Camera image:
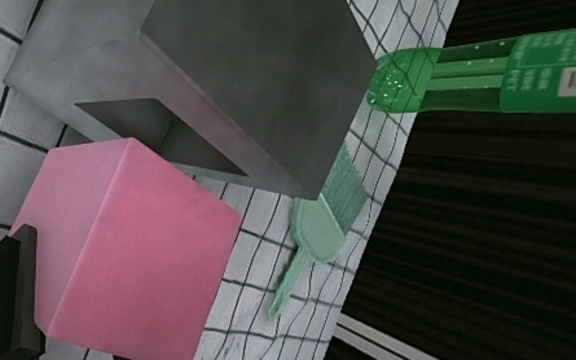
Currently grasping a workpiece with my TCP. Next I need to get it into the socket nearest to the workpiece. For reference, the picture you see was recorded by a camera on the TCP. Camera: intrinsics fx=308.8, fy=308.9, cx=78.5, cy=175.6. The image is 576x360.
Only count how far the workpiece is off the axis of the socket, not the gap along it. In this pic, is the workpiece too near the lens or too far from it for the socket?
Too near
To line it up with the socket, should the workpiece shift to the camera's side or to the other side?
the other side
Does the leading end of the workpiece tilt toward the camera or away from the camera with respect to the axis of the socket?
Away
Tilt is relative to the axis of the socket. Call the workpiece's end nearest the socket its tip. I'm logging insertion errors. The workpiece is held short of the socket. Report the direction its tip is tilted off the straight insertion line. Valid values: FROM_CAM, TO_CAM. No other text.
FROM_CAM
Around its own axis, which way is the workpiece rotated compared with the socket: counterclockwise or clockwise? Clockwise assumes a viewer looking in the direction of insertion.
Counterclockwise
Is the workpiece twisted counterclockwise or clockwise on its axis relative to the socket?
Counterclockwise
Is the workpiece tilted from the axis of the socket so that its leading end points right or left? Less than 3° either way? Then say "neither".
Left
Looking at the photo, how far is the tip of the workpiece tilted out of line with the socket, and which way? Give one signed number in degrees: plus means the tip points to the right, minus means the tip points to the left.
-4°
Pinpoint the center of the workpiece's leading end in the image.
(137, 177)
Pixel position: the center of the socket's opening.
(154, 137)
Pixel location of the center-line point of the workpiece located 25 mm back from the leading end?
(110, 244)
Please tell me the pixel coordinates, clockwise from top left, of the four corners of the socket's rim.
(72, 103), (156, 97), (250, 177), (153, 158)
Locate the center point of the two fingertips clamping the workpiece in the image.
(79, 277)
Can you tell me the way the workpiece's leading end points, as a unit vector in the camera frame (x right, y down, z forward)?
[0.40, -0.89, 0.20]
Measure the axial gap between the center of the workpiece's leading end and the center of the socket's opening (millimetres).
18.8
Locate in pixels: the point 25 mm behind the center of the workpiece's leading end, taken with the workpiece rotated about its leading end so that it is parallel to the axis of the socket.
(106, 242)
